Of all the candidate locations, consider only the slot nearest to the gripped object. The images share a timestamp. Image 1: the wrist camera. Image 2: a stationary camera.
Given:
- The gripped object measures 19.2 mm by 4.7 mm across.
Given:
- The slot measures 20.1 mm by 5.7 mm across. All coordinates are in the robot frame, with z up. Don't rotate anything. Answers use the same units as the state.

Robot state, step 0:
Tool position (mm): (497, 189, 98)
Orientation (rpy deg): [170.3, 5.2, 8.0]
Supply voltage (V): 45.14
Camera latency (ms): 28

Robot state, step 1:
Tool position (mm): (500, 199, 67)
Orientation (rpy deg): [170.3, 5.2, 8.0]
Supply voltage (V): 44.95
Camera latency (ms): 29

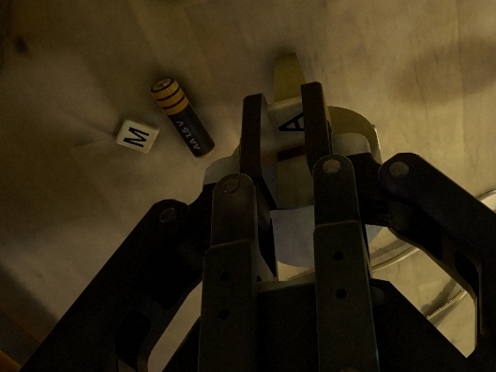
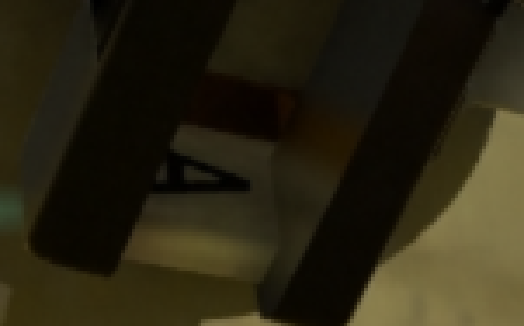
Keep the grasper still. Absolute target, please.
(500, 199, 67)
